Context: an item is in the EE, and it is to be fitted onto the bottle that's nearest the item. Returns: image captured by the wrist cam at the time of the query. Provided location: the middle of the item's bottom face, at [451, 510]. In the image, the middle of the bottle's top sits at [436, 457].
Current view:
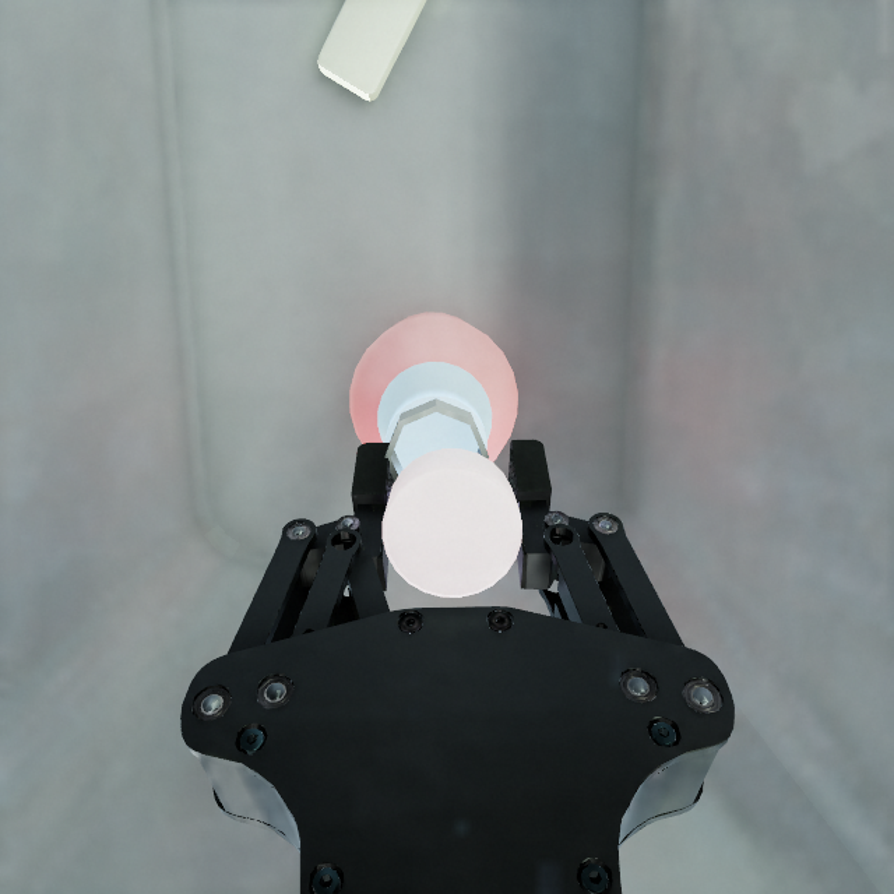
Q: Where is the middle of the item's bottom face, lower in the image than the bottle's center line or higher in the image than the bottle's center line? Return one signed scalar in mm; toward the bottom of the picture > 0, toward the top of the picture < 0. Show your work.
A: Leading end at [451, 510], bottle at [436, 457]
Gap along the axis ≈ 4.1 mm
Pushed straight on, it lands at [451, 506]
Its miss has a component of 48.1 px toward the bottom of the picture
Scale that way ≈ 4.08 px/mm
Offset = 48.1 / 4.08 = 11.8 mm
=> 11.8
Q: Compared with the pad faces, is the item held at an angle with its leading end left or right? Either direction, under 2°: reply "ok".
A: ok
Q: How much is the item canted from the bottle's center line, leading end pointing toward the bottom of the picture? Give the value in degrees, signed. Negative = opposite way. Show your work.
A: Leading end at [451, 510]
10 mm back along its center line: [452, 524]
If it were straight, that would be at [453, 523]
The difference has a component of 0.2 px toward the bottom of the picture
At about 4.36 px/mm, that's 0.2 / 4.36 = 0.0 mm
Its back end leans asin(0.0 / 10) = 0° that way
=> 0
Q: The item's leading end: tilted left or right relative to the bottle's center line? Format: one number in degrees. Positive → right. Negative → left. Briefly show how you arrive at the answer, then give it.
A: Leading end at [451, 510]
10 mm back along its center line: [452, 524]
If it were straight, that would be at [453, 523]
The difference has a component of 1.1 px left
At about 4.55 px/mm, that's 1.1 / 4.55 = 0.2 mm
Its back end leans asin(0.2 / 10) = 1° that way, so its leading end points right
=> 1
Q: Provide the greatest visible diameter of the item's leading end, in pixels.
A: 128
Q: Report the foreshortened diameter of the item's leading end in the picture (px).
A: 122
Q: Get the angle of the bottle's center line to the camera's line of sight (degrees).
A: 12
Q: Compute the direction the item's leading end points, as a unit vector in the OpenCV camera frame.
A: [0.00, -0.20, 0.98]
